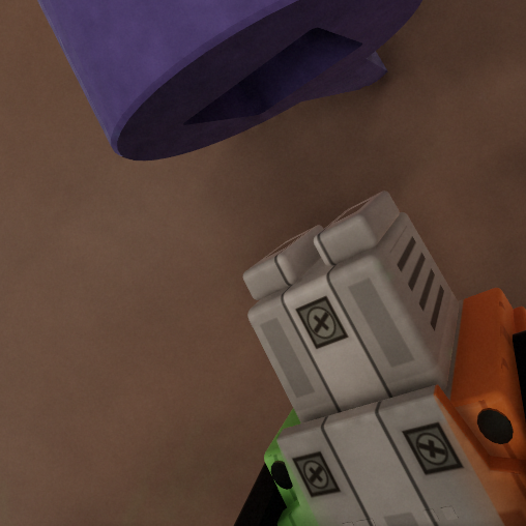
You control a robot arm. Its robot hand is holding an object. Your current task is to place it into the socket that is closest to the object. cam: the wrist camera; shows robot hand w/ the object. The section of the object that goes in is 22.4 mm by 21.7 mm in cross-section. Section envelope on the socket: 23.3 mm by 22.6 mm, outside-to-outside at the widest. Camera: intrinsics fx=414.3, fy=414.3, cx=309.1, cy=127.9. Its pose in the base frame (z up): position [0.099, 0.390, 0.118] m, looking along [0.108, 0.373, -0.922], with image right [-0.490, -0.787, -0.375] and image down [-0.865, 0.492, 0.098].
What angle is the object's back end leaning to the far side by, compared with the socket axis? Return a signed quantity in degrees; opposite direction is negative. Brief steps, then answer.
If it were straight, the object would be seen about 96° from end-on
It's seen about 95° from end-on
Its back end leans 96 - 95 = 1° to the near side, so its leading end points to the far side
Answer: -1
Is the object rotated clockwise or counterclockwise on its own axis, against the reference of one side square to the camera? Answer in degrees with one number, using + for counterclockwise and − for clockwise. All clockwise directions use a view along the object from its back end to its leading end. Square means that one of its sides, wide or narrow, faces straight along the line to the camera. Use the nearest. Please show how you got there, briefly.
Across its leading end, its midline runs from (264, 256) to (375, 199)
Square to the camera, that would run from (253, 265) to (376, 194)
So it's rolled about 29° counterclockwise
Answer: +29
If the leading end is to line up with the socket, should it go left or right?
right
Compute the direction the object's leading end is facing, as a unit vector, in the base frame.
[1.00, 0.01, -0.03]
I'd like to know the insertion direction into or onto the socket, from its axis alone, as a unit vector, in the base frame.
[1.00, 0.00, 0.00]
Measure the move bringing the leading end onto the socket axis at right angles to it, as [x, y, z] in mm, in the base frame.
[0.0, -8.3, 2.5]
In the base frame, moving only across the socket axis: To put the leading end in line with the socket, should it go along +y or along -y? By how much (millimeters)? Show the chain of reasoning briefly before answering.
Move right ≈ 6.5 mm, along [0.00, -0.90, -0.43]
Move to the far side ≈ -5.8 mm, along [0.00, 0.43, -0.90]
y: 6.5 × -0.9 + -5.8 × 0.43 = -8.3 mm
Answer: -y, 8.3 mm
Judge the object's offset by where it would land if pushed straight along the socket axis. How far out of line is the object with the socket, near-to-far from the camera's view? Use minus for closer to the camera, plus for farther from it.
+5.8 mm
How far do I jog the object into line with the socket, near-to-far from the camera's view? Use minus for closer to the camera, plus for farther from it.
-5.8 mm
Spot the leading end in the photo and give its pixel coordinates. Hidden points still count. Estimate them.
(316, 229)
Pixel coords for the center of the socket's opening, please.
(281, 80)
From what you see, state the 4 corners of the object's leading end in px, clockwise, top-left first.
(238, 275), (285, 240), (387, 187), (359, 213)
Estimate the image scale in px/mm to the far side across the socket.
1.6
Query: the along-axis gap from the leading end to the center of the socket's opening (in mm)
22.4 mm
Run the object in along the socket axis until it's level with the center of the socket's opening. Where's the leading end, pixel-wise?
(249, 108)
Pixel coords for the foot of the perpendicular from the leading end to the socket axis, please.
(355, 212)
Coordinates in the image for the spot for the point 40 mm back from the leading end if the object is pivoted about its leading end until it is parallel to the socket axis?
(449, 470)
